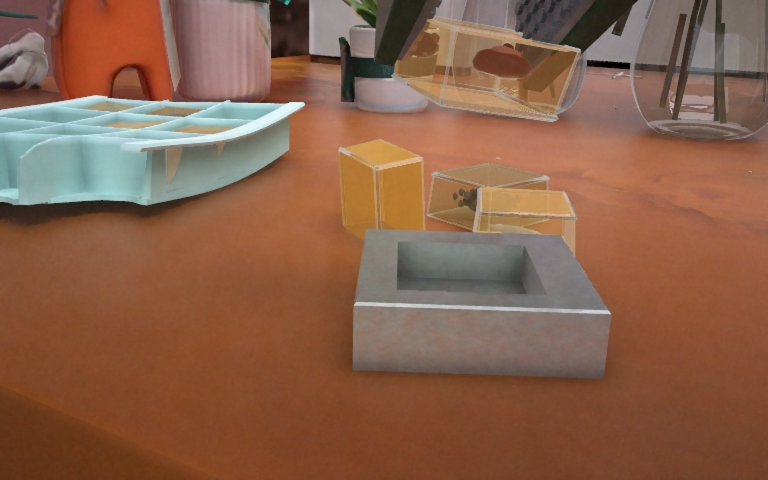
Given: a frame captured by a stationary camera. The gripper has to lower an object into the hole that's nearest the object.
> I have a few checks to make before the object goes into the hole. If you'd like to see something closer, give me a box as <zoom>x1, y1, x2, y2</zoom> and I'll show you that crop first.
<zoom>250, 0, 710, 460</zoom>
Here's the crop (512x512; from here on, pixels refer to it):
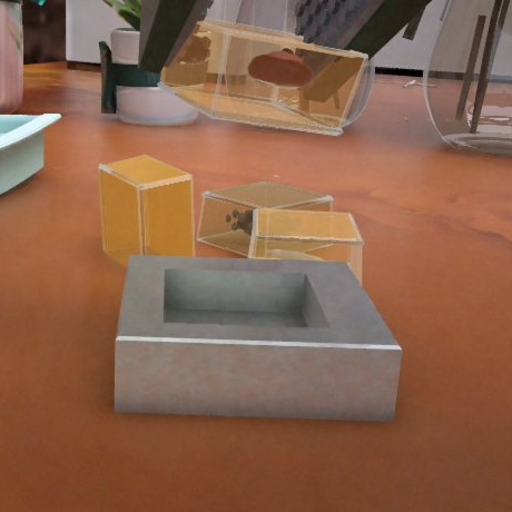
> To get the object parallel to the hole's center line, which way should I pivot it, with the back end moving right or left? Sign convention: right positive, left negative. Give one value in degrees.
-9
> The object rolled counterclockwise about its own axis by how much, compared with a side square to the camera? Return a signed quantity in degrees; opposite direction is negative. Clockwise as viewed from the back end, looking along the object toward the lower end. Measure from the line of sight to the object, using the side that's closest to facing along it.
26
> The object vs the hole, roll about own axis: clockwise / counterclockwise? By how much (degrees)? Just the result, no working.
Counterclockwise, 20°
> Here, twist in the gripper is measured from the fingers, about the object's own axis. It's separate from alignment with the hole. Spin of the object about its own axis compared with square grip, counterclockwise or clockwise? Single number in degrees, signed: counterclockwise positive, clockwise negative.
9
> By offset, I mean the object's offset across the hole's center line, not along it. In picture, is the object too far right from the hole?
No
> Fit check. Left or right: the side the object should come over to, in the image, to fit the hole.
Right
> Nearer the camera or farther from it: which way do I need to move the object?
Nearer the camera.
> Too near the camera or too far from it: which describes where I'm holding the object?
Too far from it.
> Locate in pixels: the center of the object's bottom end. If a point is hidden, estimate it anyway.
(245, 112)
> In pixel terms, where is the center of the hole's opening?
(240, 295)
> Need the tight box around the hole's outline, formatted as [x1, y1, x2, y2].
[163, 268, 331, 328]
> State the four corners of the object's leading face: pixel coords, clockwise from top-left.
(154, 88), (273, 106), (344, 138), (209, 119)
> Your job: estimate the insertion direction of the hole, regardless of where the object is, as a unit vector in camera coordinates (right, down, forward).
[-0.03, 0.95, 0.30]
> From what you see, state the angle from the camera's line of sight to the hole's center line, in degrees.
71°
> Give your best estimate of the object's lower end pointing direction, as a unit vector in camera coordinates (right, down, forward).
[-0.19, 0.93, 0.31]
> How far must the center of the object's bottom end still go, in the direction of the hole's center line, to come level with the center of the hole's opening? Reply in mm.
37.5 mm
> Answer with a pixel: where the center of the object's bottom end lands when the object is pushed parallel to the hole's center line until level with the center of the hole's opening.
(234, 289)
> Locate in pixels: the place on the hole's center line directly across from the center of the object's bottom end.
(251, 114)
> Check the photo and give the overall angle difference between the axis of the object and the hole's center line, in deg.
9°
